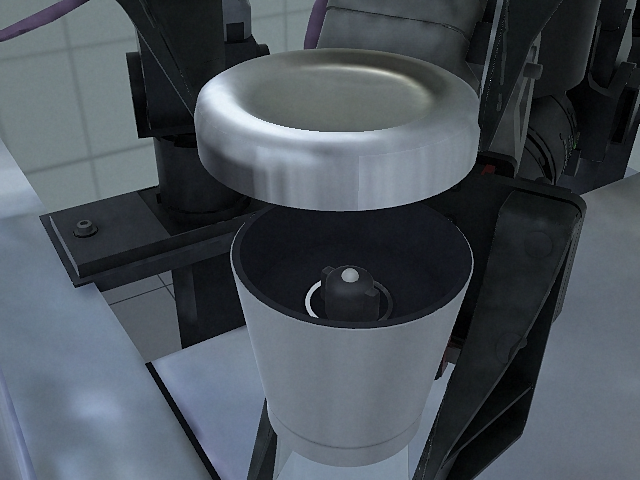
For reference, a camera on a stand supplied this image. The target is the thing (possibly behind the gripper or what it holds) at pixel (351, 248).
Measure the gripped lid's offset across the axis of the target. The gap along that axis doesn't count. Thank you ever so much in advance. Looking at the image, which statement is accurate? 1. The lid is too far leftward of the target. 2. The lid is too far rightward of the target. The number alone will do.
1
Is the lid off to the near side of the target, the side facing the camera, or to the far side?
far
